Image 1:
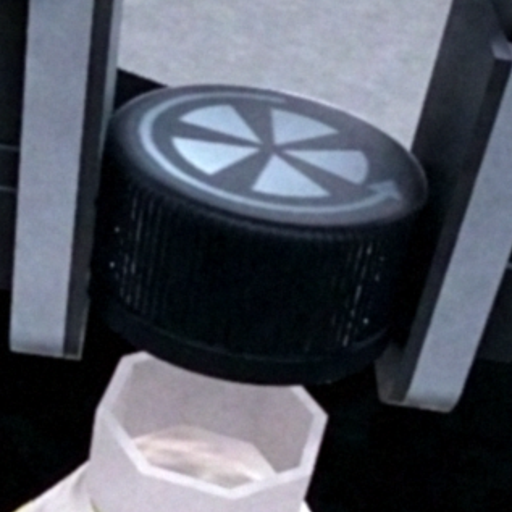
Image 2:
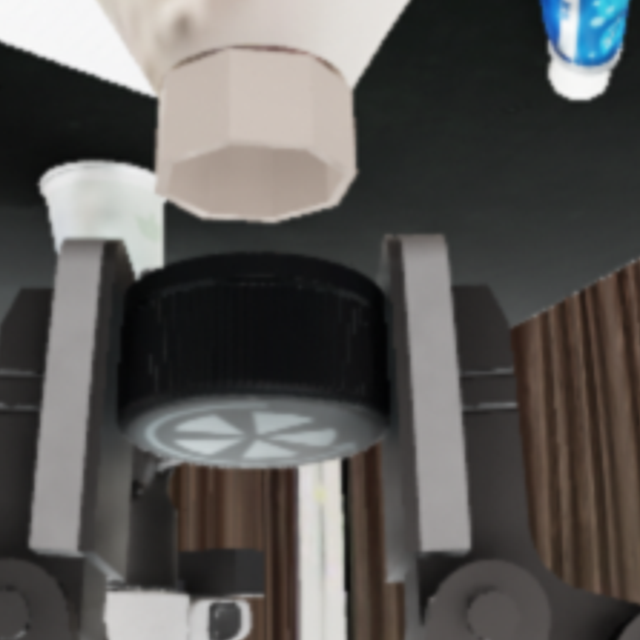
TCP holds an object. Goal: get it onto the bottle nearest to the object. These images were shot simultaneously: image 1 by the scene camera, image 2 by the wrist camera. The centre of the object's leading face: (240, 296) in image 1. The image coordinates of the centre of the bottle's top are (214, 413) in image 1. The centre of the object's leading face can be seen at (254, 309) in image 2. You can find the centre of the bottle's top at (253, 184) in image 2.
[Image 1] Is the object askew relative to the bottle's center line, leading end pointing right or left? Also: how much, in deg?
Right, 1.0°
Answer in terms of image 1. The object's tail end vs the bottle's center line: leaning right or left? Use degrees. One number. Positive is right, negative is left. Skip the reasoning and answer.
-1.0
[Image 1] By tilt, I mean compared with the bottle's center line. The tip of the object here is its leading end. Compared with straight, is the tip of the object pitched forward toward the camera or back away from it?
The tip is pitched forward toward the camera.
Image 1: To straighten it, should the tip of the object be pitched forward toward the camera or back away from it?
The tip should be pitched back away from the camera.
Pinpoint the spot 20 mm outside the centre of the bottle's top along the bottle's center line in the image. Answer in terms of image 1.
(247, 266)
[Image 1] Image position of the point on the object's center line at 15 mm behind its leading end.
(268, 159)
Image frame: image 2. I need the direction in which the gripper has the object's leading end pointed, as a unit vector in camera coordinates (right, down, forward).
[0.00, -0.83, 0.55]
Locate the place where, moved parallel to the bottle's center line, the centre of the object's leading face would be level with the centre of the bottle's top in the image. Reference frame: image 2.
(253, 185)
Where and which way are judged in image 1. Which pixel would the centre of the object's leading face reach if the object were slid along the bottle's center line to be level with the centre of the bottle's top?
(213, 414)
